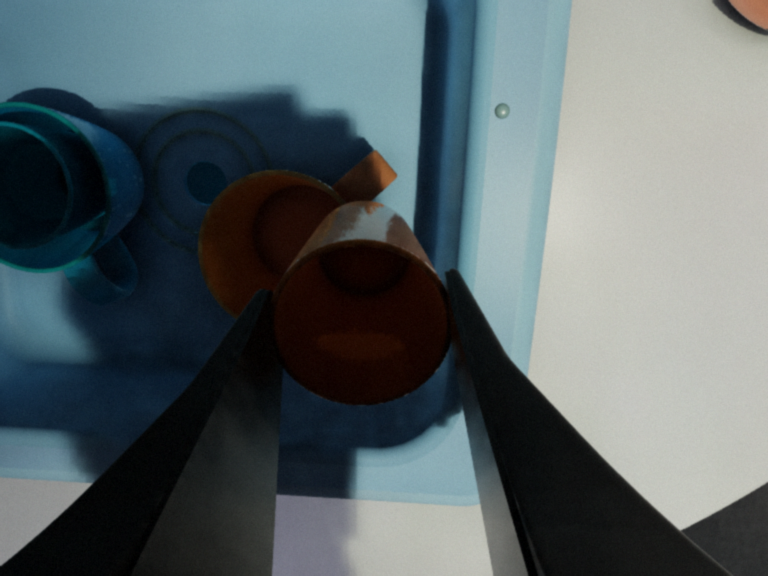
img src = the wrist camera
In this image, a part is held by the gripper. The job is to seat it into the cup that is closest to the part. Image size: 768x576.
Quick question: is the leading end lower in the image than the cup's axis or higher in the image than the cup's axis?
Higher
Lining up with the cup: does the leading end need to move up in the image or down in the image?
Down
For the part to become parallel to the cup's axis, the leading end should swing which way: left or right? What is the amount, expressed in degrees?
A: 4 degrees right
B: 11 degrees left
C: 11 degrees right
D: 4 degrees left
A
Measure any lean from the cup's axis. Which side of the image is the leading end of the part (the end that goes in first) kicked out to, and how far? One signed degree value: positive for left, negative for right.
4°
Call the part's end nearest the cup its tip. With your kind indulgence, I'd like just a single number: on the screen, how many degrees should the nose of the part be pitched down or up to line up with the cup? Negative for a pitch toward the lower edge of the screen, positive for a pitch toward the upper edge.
-8°
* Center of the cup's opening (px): (280, 255)
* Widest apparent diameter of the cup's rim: 161 px
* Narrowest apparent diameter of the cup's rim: 151 px
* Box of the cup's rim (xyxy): [202, 175, 359, 330]
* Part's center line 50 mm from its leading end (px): (361, 323)
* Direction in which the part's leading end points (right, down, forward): [-0.02, -0.40, 0.92]
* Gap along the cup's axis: 22.8 mm
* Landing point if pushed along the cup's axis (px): (369, 235)
